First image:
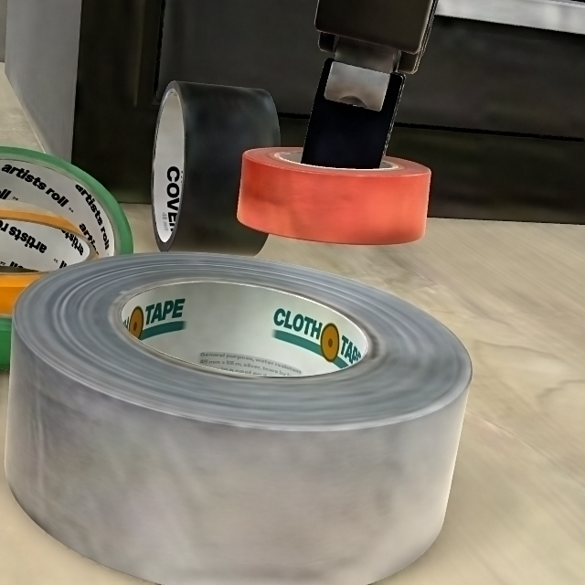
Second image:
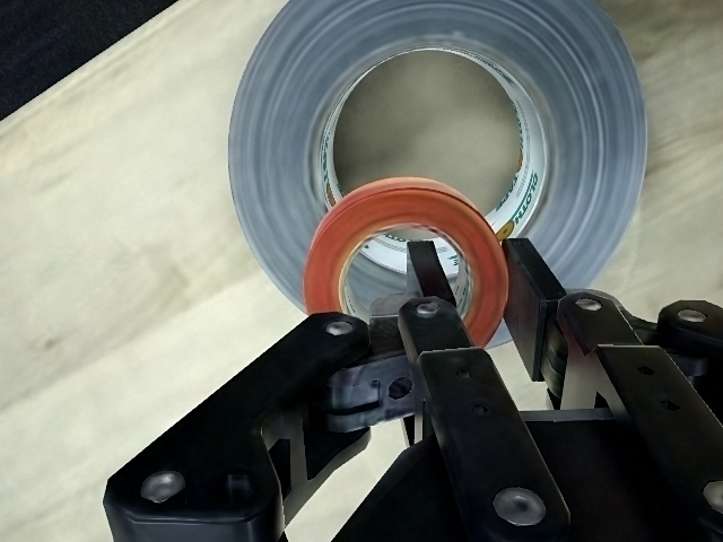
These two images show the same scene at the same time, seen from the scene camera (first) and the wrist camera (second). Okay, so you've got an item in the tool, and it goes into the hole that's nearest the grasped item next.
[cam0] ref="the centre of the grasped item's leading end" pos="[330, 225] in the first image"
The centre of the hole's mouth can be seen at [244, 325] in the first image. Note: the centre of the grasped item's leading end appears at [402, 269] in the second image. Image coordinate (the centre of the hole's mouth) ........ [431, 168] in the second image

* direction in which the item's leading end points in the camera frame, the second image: [-0.01, -0.28, 0.96]
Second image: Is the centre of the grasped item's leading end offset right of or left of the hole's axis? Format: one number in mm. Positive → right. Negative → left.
-9.1
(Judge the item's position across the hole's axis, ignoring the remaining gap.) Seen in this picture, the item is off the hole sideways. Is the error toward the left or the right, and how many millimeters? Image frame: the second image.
Toward the left, 9.1 mm
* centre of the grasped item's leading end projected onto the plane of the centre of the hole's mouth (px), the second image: [402, 231]
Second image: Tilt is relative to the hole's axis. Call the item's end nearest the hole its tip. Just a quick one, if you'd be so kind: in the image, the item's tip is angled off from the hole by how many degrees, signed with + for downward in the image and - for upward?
+4°
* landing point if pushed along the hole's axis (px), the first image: [310, 349]
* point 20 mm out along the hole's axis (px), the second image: [434, 180]
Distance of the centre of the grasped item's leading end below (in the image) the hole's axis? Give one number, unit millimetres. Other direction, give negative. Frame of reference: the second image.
22.2
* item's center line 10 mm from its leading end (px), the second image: [405, 279]
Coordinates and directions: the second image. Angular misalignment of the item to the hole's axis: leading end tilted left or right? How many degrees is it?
left, 4°
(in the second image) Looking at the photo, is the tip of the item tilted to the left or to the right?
To the left.
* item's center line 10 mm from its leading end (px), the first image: [333, 190]
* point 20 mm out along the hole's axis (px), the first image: [253, 263]
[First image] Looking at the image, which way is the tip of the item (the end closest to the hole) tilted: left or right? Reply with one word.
right
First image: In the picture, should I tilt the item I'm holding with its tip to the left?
Yes
